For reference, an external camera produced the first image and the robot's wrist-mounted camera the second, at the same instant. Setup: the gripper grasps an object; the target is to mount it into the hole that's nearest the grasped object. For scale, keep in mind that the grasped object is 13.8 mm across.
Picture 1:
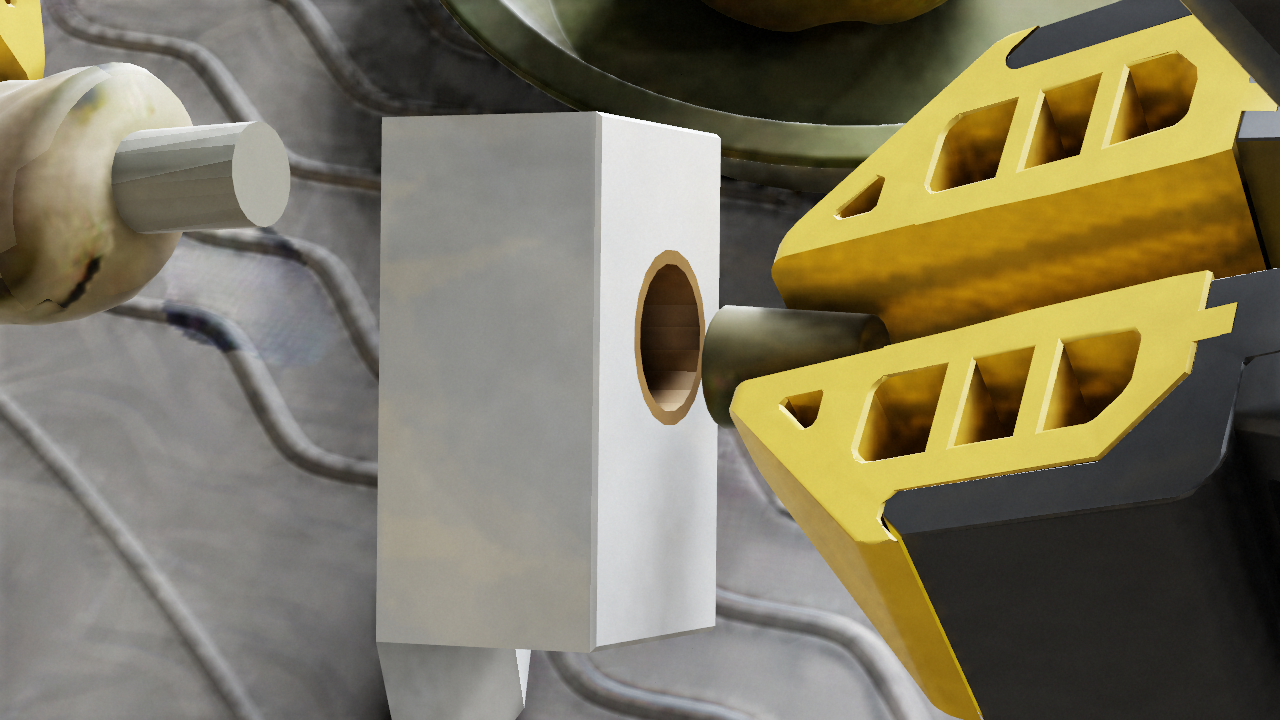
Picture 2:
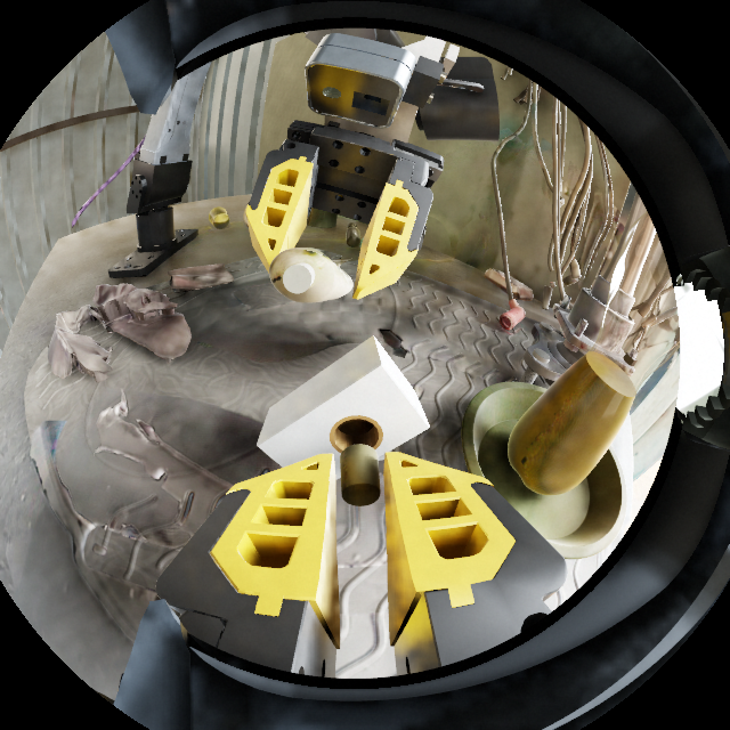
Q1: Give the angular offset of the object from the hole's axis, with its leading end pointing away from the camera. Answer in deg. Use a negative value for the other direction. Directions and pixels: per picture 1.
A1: 1
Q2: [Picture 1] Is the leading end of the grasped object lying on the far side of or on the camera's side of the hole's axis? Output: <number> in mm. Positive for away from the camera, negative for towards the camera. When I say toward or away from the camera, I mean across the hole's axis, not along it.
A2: 5.5
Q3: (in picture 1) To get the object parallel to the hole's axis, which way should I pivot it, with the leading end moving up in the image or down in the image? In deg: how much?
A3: 1° down
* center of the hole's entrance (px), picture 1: (670, 337)
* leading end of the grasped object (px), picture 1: (724, 366)
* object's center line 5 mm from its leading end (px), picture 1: (765, 367)
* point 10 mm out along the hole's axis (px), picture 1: (754, 338)
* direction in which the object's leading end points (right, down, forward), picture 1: [-0.91, -0.02, 0.42]
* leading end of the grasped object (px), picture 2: (358, 457)
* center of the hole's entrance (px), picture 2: (356, 437)
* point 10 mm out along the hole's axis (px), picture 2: (357, 455)
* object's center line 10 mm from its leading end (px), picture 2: (360, 477)
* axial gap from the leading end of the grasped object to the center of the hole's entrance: 4.2 mm
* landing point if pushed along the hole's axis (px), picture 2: (358, 450)
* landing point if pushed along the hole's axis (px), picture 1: (690, 366)
